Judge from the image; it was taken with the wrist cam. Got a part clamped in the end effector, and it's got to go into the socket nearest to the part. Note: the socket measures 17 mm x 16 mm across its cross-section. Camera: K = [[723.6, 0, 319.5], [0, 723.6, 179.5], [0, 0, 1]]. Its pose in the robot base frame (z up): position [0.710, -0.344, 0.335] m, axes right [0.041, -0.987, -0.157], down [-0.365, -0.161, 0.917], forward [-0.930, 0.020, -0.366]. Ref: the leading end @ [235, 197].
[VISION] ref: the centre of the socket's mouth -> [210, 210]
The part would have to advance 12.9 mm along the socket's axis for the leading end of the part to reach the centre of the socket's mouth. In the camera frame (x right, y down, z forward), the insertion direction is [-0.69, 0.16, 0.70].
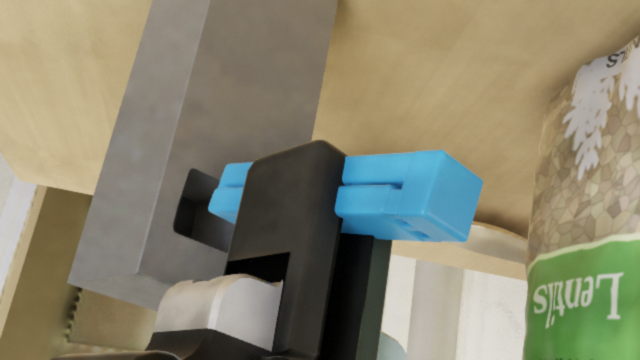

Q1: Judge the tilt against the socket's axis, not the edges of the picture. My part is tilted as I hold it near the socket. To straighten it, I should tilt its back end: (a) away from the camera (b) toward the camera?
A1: a
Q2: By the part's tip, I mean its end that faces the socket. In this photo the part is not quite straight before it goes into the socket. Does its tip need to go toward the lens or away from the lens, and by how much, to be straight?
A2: Toward the lens, 5°
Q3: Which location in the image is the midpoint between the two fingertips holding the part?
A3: [323, 176]
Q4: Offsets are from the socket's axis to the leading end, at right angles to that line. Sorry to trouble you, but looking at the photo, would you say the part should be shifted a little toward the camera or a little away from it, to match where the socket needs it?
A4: away
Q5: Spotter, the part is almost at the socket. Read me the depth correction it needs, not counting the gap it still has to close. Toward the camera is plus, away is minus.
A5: -2.2 mm
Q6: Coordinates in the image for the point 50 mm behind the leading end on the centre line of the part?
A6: [408, 202]
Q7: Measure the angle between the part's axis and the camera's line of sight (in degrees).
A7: 35 degrees
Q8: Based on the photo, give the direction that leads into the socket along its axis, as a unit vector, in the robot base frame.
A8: [-0.74, 0.67, 0.00]
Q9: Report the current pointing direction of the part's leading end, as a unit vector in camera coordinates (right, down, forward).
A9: [-0.66, 0.00, 0.75]
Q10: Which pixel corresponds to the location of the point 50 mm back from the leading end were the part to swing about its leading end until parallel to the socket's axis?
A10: [416, 154]
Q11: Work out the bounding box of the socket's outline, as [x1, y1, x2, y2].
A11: [171, 165, 245, 254]
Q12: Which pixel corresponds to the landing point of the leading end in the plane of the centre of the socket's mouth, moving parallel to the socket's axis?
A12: [200, 205]
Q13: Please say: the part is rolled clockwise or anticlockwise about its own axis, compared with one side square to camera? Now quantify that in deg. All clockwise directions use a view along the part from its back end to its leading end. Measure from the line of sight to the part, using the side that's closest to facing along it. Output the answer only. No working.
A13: clockwise, 22 degrees
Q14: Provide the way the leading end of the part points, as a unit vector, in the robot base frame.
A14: [-0.73, 0.67, -0.17]
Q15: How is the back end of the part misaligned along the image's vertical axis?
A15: Tilted down
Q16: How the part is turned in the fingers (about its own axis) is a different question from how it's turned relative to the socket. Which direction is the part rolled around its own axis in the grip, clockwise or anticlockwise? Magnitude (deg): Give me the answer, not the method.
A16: 0 degrees
